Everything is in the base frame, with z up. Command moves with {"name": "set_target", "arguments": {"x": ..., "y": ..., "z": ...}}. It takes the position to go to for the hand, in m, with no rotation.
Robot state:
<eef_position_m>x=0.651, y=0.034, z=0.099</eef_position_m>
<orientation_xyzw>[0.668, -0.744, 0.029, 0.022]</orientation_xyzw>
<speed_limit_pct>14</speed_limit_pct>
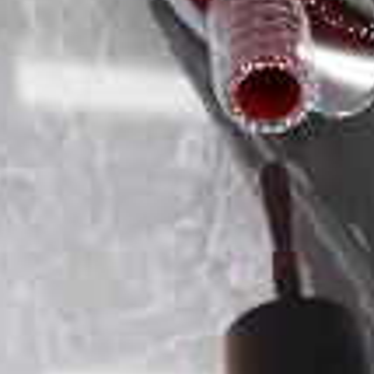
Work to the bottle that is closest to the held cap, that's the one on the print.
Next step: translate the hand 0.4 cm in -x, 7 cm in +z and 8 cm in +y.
{"name": "set_target", "arguments": {"x": 0.647, "y": 0.114, "z": 0.169}}
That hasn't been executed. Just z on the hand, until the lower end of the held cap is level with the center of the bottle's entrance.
{"name": "set_target", "arguments": {"x": 0.651, "y": 0.034, "z": 0.092}}
